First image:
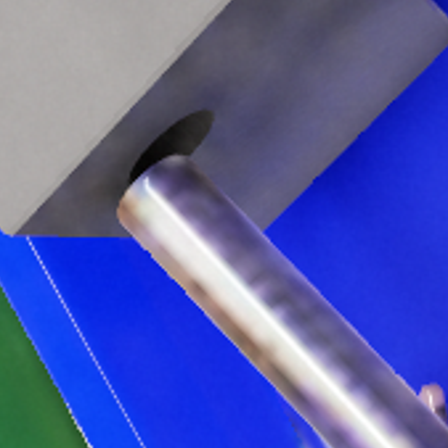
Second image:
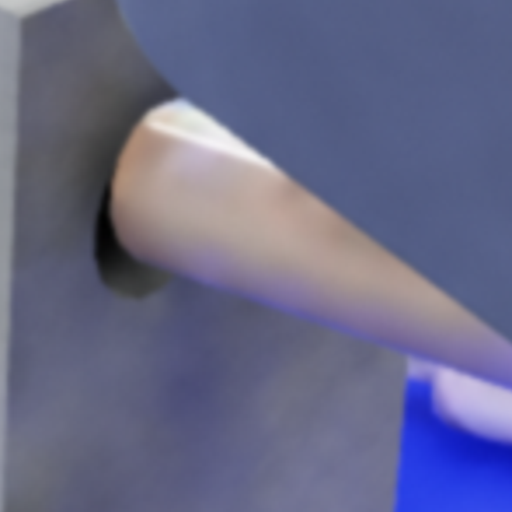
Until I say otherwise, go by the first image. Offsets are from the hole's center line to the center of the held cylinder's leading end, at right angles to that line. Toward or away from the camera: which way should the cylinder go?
Away from the camera
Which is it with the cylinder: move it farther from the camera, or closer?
Move it farther from the camera, 3.3 mm.
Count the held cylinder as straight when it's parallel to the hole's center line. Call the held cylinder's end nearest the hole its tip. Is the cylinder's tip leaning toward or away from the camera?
It's leaning away from the camera.
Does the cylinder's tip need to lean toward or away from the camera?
It needs to lean toward the camera.
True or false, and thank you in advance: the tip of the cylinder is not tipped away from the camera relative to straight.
False
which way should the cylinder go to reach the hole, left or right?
right
